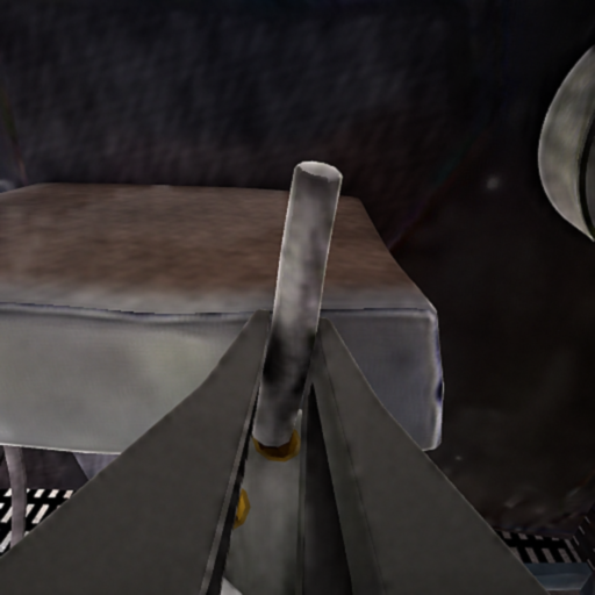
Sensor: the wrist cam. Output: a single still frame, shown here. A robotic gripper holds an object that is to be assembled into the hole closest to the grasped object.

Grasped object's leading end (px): [271, 430]
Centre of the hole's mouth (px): [277, 440]
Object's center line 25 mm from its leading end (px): [284, 367]
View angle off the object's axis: 35 degrees
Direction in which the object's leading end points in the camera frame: [-0.16, 0.79, 0.60]
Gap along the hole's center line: 15.4 mm
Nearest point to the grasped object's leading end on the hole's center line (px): [284, 409]
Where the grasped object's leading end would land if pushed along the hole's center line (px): [264, 461]

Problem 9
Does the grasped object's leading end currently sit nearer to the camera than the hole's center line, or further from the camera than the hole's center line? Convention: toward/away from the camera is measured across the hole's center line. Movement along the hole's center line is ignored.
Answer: Nearer

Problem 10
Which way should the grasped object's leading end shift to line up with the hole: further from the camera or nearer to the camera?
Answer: Further
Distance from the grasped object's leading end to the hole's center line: 8.1 mm
